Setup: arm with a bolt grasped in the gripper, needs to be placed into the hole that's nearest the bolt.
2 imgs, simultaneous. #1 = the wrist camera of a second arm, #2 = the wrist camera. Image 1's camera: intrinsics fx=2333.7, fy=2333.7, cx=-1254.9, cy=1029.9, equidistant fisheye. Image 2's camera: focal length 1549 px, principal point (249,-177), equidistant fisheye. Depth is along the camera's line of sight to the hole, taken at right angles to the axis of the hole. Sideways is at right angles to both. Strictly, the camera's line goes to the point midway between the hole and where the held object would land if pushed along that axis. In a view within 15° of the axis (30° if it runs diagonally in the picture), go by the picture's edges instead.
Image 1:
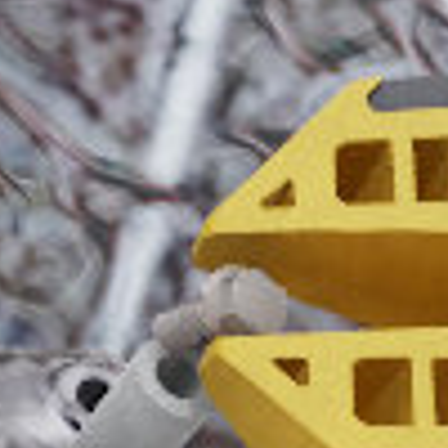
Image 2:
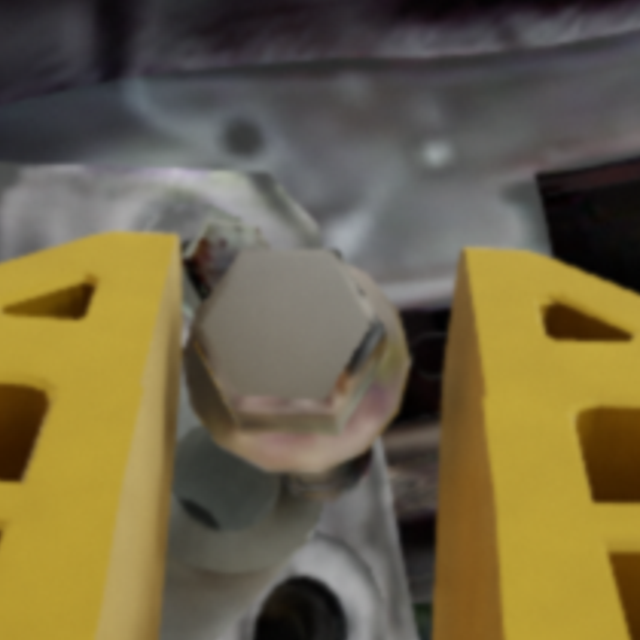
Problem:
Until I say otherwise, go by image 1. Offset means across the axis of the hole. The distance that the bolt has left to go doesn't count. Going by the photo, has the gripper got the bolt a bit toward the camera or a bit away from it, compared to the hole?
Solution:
A bit away from the camera, 4.4 mm.
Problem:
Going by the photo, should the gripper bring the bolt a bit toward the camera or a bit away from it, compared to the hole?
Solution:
A bit toward the camera, 4.4 mm.
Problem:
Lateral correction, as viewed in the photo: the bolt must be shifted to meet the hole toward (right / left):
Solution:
Right
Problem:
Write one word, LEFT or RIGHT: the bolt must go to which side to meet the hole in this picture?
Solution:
RIGHT
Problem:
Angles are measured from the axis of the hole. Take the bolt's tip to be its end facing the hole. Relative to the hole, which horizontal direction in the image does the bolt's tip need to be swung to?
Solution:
Right
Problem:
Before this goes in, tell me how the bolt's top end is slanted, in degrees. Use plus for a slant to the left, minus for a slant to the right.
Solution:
-18°
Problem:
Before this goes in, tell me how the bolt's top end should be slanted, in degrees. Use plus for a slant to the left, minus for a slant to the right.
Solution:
+18°
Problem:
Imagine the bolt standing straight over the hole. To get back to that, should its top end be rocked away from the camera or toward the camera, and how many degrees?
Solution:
Away from the camera, 12 degrees.
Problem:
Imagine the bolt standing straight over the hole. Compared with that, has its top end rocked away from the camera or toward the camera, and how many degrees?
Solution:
Toward the camera, 12 degrees.
